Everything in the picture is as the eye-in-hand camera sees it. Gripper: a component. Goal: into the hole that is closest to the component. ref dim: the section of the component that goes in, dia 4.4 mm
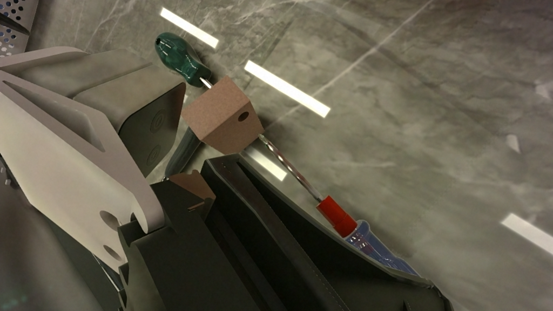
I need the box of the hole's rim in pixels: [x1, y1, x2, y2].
[237, 111, 248, 121]
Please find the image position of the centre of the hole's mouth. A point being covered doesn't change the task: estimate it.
(243, 116)
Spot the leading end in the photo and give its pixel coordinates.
(258, 134)
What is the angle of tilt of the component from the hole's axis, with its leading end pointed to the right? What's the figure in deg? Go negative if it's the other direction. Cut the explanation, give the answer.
-2.2
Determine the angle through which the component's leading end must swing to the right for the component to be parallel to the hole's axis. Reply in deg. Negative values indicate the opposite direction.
+2.2
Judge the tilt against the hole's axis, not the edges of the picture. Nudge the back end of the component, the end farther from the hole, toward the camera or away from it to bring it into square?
Away from it
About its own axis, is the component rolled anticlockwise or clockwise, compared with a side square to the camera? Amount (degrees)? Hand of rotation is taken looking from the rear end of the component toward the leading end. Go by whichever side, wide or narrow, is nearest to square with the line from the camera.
Hard to tell from this view: somewhere between 13.0° clockwise and 60.0° anticlockwise. A closer look or another angle would help.
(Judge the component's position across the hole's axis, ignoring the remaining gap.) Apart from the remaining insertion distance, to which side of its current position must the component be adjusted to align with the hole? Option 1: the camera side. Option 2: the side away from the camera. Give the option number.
2
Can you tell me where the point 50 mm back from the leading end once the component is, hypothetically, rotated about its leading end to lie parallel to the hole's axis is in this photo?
(307, 190)
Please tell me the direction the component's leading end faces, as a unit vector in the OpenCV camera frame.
[-0.66, -0.70, 0.27]
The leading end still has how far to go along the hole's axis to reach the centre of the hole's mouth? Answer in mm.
19.0 mm
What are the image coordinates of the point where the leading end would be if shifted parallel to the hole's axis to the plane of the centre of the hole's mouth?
(241, 115)
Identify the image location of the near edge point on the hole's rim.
(241, 114)
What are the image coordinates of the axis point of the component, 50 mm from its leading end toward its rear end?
(310, 188)
